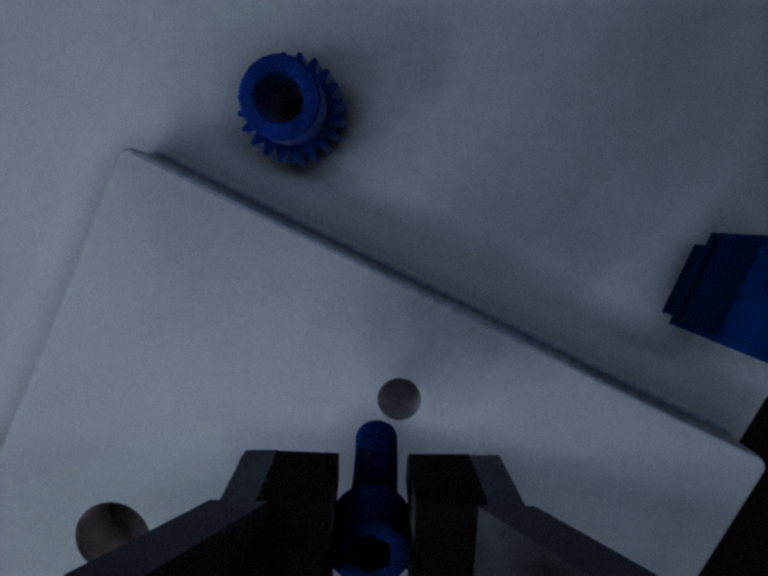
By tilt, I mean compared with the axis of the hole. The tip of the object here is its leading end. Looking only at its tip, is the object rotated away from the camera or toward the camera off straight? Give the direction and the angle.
Toward the camera, 14°

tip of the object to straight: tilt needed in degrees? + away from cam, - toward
+14°

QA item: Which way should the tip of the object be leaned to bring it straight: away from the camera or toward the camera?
The tip should be leaned 14° away from the camera.

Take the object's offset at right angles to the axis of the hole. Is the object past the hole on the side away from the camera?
Yes

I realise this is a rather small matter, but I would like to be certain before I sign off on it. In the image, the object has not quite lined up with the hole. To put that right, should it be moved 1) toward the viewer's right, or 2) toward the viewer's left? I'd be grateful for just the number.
1

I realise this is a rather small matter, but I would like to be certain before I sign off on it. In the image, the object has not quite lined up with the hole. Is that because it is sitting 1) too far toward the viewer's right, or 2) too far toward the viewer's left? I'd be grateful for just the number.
2

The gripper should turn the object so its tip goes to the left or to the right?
So the tip goes to the right.

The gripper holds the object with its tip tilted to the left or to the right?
The tip is tilted to the left.

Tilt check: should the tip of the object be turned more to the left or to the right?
right
